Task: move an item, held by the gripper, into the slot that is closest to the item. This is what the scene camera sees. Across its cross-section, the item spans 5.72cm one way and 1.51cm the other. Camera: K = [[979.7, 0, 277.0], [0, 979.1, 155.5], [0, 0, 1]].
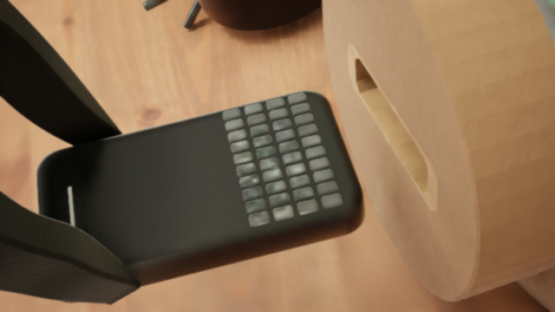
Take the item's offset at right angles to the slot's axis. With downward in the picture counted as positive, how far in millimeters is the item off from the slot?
+5.5 mm
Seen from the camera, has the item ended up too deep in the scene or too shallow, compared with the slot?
Too shallow
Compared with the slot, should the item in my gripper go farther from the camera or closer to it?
It should go farther from the camera.
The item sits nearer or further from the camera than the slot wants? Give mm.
Nearer, 9.8 mm.
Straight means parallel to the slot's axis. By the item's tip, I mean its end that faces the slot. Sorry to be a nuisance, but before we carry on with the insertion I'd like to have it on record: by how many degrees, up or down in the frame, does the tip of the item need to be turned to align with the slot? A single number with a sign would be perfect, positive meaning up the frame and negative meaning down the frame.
+3.6°
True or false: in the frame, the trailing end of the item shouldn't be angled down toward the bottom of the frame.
False
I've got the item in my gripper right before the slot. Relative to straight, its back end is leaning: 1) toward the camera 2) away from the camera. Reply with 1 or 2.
2
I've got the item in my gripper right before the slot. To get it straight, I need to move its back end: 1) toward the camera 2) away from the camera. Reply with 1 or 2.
1
